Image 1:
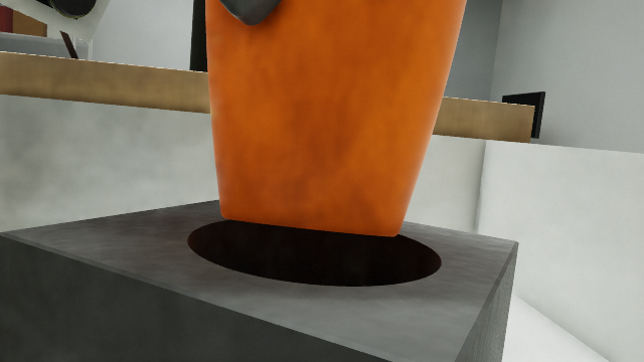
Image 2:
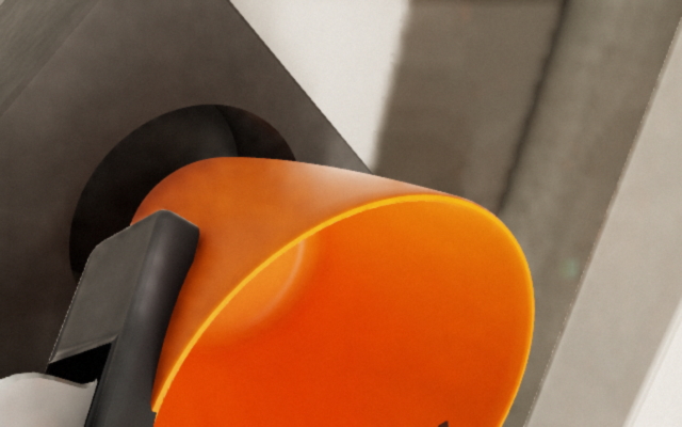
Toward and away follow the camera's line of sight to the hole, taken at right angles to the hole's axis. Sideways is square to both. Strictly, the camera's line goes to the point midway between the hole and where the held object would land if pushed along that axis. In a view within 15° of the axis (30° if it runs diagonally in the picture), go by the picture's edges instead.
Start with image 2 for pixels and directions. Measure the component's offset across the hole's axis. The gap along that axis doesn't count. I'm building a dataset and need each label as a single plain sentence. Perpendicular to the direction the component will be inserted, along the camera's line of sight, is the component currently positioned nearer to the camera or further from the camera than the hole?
It is positioned further from the camera.
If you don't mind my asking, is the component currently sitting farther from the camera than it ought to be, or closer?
farther
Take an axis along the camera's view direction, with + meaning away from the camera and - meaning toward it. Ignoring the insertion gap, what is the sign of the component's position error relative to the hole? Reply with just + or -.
+
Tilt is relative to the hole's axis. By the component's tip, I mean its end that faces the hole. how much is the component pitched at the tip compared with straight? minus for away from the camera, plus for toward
-10°
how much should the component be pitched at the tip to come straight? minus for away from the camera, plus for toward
+10°
